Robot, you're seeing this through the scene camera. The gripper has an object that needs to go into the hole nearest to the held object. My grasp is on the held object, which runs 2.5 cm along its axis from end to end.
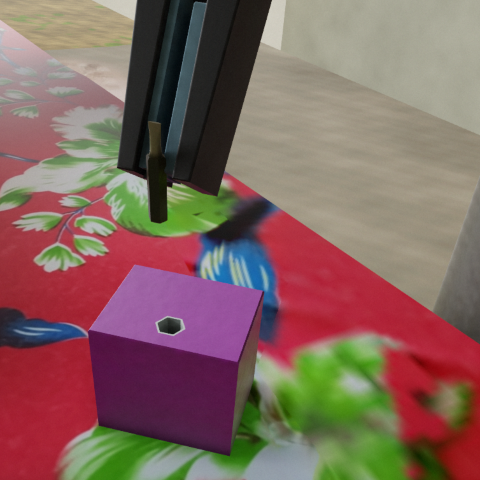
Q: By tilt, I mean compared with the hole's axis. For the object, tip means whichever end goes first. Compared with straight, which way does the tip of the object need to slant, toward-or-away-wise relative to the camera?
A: Toward the camera
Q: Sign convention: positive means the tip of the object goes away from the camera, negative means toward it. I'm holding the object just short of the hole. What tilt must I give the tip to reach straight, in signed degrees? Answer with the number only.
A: -4
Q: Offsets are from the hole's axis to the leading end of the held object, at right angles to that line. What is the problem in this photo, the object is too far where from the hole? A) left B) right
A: A
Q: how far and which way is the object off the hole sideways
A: 2.8 mm left
